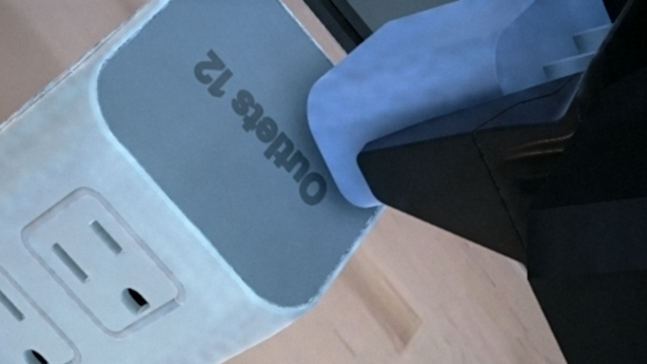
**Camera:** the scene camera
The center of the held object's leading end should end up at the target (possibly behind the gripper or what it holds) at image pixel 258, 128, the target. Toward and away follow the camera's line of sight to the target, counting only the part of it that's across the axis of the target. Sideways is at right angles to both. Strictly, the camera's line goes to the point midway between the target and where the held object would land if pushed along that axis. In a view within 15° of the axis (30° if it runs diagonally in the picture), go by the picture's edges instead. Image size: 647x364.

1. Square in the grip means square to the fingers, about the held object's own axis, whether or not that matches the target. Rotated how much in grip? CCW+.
-7°
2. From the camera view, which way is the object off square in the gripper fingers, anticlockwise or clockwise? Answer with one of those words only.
clockwise
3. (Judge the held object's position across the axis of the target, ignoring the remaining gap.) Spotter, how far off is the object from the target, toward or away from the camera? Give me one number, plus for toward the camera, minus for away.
-25.3 mm
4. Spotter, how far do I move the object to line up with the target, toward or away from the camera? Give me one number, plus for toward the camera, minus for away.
+25.3 mm
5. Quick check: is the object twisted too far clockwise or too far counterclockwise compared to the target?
clockwise
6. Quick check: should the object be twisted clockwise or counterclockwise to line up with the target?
counterclockwise
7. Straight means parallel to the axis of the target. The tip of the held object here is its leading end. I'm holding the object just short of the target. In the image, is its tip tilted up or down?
Up
